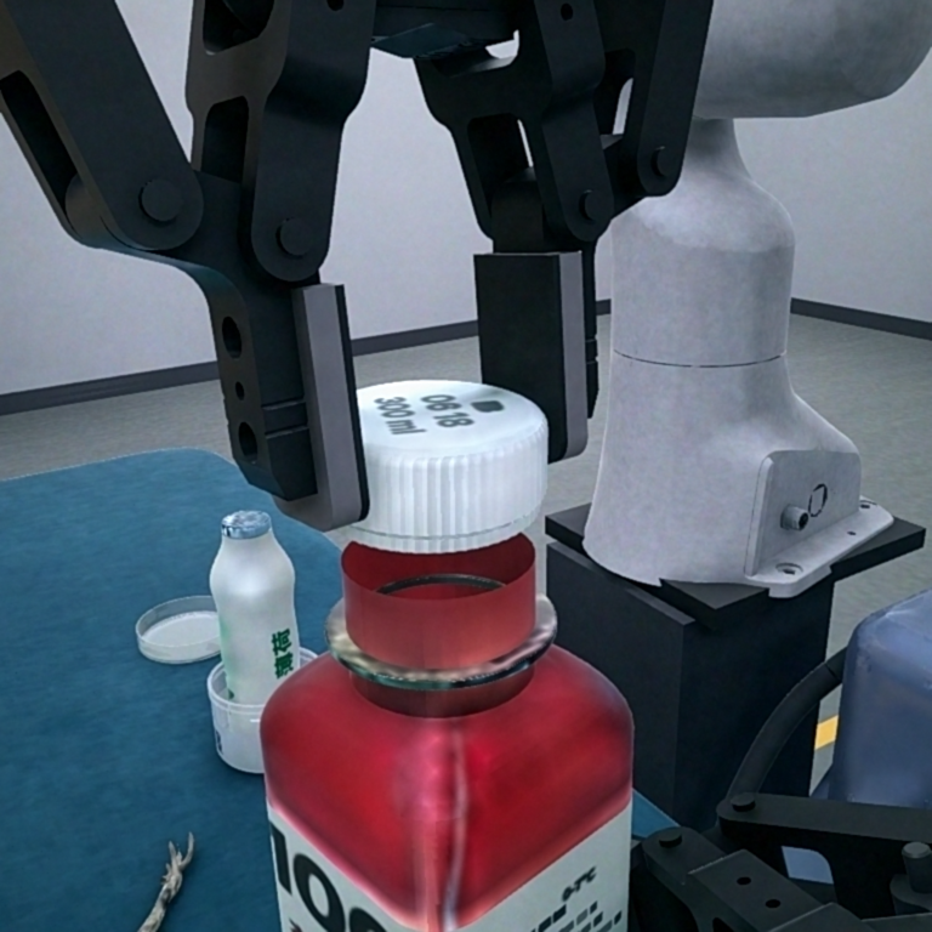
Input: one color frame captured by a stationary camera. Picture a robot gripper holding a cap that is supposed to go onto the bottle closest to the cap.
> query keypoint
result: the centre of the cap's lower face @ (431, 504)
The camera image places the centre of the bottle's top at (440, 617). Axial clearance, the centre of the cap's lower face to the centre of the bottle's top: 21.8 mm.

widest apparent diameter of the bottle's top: 232 px
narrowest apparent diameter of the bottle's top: 116 px
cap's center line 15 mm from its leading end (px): (430, 425)
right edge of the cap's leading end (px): (539, 502)
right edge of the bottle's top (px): (556, 611)
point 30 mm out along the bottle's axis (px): (435, 464)
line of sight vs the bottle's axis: 61 degrees
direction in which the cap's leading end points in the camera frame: [0.00, 0.93, 0.38]
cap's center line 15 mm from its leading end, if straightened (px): (427, 424)
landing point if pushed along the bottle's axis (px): (435, 612)
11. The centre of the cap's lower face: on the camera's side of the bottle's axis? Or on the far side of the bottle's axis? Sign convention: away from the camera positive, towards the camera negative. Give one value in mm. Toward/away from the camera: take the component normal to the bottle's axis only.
1.9
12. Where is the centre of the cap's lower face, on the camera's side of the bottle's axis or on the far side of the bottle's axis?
far side
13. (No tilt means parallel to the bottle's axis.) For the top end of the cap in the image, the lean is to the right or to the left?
right
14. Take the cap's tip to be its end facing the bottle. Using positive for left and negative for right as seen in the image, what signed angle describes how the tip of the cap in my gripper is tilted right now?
2°
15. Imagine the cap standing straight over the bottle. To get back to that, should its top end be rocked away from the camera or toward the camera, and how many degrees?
Away from the camera, 2 degrees.
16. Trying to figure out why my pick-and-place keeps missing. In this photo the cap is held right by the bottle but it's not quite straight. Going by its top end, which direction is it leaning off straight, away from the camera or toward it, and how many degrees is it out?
Toward the camera, 2°
